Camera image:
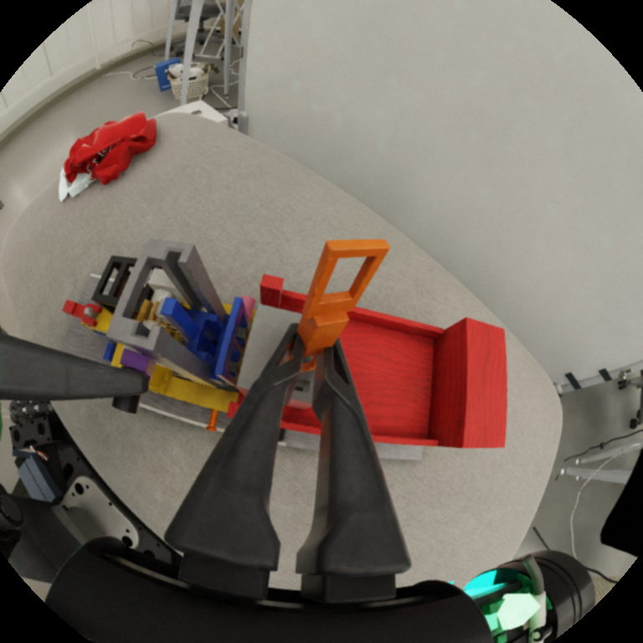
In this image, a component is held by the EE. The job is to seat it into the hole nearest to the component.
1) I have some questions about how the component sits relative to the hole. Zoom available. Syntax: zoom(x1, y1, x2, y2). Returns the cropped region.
zoom(260, 290, 380, 410)
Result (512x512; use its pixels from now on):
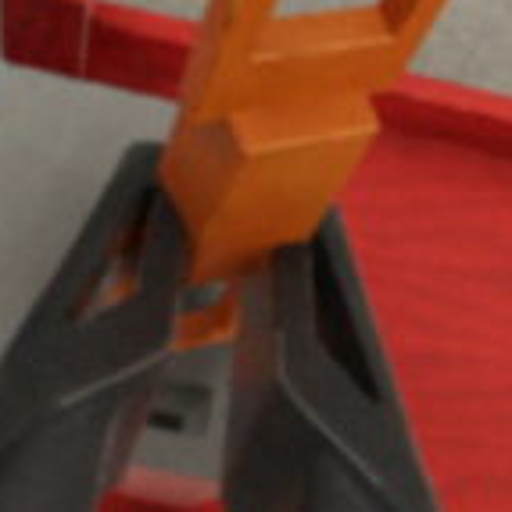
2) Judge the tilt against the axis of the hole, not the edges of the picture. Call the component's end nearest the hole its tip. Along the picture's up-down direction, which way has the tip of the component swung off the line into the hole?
Downward
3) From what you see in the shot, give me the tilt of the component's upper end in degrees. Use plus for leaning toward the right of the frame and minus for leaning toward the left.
3.0°
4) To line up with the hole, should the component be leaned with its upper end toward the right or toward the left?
Its upper end should be leaned toward the left.
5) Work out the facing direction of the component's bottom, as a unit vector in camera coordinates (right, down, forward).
[-0.24, 0.51, 0.82]
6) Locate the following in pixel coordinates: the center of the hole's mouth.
(127, 396)
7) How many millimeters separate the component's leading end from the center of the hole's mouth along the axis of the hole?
Can't tell exactly when looking along the axis: roughly 0 to 8 mm. A look from the side would settle it.
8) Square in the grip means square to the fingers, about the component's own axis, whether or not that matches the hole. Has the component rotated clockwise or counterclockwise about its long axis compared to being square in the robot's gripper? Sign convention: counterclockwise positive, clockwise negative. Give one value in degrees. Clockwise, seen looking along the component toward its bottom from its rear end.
27.8
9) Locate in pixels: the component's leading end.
(166, 340)
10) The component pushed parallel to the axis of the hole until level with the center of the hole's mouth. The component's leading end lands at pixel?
(164, 343)
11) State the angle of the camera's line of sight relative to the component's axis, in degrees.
23.4
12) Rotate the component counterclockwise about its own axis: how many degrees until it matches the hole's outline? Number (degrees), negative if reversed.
-26.7
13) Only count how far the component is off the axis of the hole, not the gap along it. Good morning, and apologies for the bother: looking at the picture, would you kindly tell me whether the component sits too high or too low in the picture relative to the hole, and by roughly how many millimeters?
Too high, by 6 mm
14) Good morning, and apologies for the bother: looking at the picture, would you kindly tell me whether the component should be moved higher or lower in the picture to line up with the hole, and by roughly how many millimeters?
Lower, by 6 mm
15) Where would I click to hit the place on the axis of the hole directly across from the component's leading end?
(129, 393)
